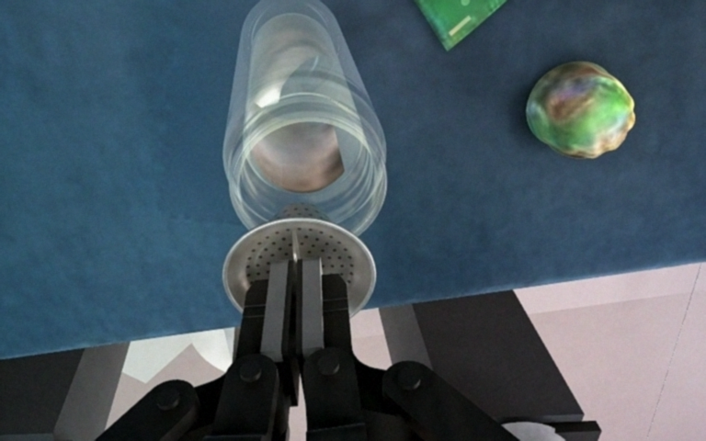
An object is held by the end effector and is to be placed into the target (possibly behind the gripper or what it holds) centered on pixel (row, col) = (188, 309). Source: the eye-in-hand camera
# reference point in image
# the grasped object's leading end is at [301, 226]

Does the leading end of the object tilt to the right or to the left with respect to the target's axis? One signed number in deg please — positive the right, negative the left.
4

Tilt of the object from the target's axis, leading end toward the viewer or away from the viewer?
toward

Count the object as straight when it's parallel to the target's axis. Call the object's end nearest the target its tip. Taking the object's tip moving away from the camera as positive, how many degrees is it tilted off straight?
-5°

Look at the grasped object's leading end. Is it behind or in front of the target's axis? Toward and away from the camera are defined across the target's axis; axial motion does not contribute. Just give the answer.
behind

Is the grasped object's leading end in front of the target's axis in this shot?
no
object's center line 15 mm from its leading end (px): [300, 254]
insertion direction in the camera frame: [-0.12, -0.50, 0.86]
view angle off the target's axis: 27°
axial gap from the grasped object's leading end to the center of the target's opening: 11.7 mm
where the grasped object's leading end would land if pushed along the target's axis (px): [299, 209]
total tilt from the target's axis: 7°
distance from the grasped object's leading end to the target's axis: 9.4 mm
